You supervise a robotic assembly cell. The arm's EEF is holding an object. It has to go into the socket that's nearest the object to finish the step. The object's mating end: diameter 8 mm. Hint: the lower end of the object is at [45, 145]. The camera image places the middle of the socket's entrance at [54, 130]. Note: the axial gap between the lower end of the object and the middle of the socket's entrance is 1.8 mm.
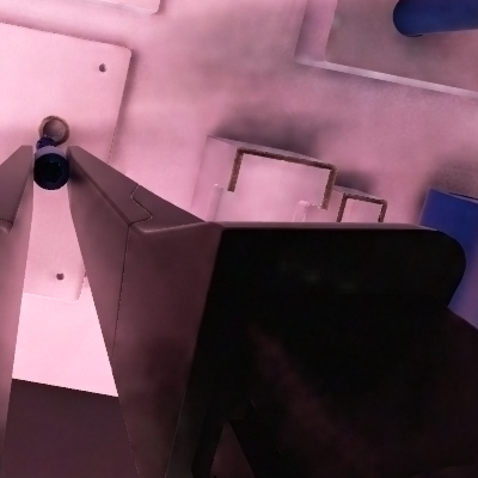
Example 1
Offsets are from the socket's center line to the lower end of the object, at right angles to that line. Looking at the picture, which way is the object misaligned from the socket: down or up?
Down
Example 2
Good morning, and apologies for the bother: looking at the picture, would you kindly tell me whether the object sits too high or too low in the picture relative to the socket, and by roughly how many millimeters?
Too low, by 5.8 mm
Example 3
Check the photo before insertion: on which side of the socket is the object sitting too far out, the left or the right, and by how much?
The left, 3.5 mm
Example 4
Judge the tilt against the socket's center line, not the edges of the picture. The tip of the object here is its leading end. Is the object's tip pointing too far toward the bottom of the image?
No
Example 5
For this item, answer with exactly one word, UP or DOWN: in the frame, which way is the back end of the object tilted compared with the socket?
DOWN
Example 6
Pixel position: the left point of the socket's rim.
[42, 130]
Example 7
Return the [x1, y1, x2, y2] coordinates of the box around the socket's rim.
[42, 119, 65, 142]
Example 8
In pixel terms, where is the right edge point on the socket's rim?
[65, 130]
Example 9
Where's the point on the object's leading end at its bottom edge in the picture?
[45, 155]
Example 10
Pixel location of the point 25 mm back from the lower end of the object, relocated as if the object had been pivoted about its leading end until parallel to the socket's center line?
[51, 164]
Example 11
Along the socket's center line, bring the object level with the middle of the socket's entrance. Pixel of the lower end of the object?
[45, 144]
